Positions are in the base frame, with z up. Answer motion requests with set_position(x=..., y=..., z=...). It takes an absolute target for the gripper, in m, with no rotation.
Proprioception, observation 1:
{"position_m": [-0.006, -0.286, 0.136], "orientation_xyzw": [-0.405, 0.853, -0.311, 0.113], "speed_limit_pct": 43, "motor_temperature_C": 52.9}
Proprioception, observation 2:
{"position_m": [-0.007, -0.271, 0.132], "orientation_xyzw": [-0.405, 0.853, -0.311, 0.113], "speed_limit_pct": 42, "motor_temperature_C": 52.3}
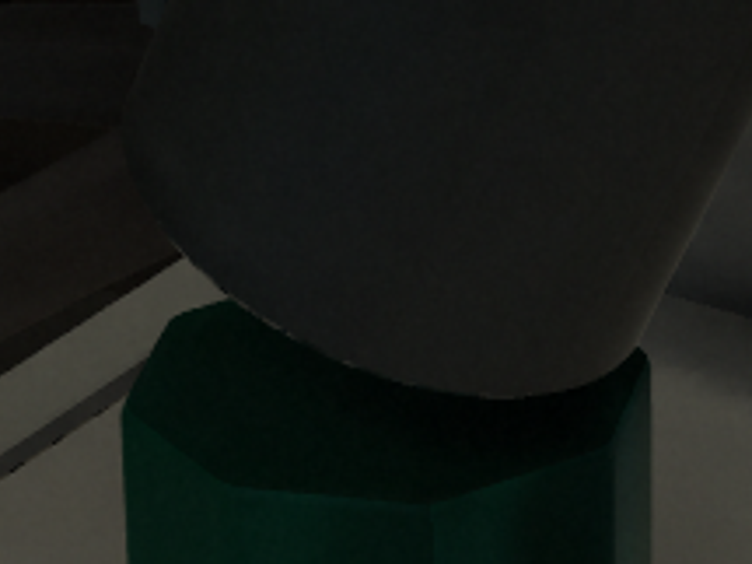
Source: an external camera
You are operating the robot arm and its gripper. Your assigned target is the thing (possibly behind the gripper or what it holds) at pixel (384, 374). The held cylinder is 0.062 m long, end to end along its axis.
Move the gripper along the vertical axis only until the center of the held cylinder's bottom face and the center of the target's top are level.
set_position(x=-0.007, y=-0.271, z=0.119)

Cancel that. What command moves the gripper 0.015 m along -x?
set_position(x=-0.022, y=-0.271, z=0.132)

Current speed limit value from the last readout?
42%
